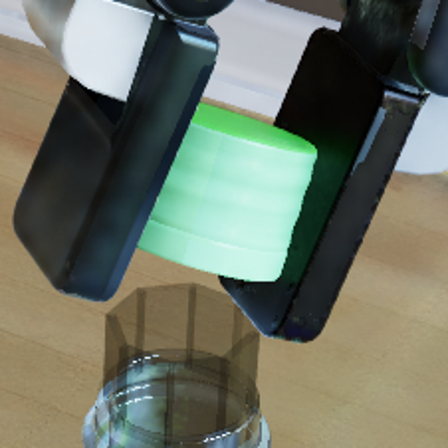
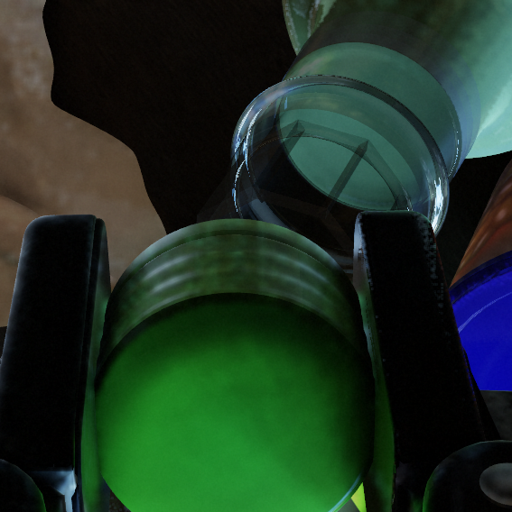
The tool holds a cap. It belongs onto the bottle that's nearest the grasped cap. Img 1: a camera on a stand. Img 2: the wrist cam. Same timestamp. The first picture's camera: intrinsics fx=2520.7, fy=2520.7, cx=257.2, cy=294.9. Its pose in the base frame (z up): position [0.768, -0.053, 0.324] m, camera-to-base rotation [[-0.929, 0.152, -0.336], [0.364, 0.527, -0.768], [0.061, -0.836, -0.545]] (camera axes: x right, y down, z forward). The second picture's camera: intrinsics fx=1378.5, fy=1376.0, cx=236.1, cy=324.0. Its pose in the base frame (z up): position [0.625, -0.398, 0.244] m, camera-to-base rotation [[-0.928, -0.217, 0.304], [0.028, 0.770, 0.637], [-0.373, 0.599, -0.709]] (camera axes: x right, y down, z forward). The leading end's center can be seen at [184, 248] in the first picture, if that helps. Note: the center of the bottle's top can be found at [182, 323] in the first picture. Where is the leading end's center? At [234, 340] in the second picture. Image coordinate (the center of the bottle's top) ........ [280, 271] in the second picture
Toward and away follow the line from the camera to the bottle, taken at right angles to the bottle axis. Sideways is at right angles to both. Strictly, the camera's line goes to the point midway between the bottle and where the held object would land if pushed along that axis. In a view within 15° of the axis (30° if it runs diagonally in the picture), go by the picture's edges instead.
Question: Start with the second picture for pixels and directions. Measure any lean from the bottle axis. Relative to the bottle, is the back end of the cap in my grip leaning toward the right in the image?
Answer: Yes
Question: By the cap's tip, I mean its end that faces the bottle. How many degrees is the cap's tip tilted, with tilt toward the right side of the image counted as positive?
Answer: -13°
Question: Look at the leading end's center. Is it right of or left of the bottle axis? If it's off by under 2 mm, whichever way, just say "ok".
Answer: ok
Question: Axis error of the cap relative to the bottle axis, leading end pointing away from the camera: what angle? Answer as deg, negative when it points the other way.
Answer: 24
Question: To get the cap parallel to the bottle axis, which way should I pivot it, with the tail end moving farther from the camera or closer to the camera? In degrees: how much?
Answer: Farther, 24°
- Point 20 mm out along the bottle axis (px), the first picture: [189, 194]
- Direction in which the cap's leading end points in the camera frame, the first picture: [-0.30, 0.94, 0.16]
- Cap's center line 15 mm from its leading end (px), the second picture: [234, 413]
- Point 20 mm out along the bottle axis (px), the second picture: [204, 394]
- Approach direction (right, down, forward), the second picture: [0.37, -0.60, 0.71]
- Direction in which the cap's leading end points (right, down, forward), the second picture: [0.00, -0.42, 0.91]
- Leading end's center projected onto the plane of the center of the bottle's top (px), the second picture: [277, 271]
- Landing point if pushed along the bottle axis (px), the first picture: [180, 324]
